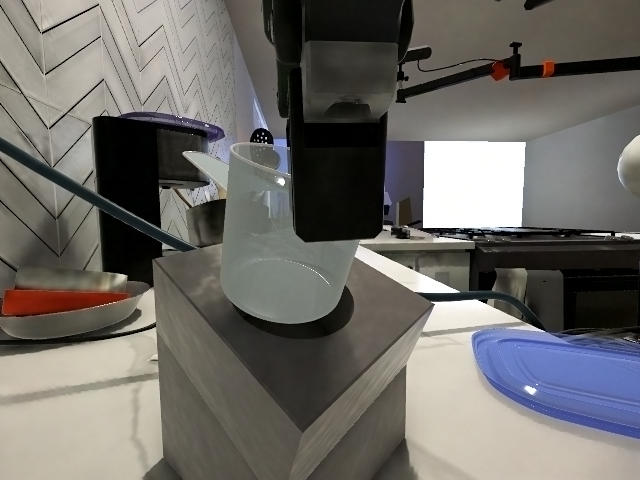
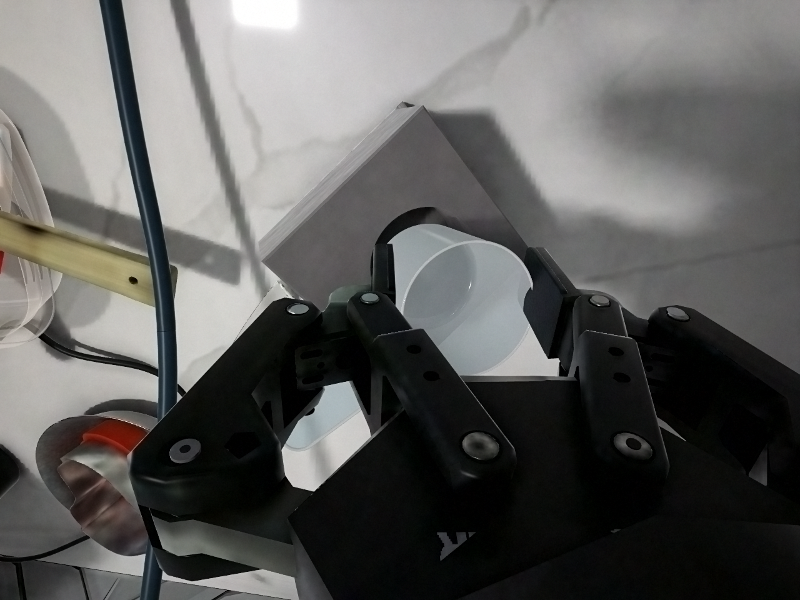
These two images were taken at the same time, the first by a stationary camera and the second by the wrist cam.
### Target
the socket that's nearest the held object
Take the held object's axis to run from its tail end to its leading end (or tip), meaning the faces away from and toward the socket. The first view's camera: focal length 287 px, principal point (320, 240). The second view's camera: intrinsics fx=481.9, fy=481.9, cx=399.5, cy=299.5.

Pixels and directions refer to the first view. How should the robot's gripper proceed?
Move the held object 5.1 mm to the right and 0.6 mm nearer to the camera. Then slide it straight in.

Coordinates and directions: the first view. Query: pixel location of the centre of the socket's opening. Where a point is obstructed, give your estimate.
(294, 291)

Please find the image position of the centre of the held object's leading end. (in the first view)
(281, 285)

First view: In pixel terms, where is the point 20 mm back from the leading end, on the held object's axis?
(291, 239)

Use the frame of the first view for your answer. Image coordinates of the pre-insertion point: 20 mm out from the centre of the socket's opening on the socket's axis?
(303, 246)

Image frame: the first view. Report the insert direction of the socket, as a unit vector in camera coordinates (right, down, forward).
[-0.20, 0.88, 0.43]

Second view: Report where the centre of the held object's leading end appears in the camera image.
(424, 277)

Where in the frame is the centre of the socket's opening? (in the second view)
(425, 264)

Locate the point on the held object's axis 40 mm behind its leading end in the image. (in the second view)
(461, 305)

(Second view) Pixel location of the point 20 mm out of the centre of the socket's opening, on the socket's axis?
(444, 277)

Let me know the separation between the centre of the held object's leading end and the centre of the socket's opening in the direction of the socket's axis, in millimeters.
1.4 mm

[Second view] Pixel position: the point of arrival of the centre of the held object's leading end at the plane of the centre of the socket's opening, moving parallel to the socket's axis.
(423, 276)

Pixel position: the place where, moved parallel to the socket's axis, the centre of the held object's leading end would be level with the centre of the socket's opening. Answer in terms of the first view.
(281, 288)

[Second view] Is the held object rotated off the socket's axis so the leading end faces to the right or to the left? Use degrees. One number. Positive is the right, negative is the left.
1
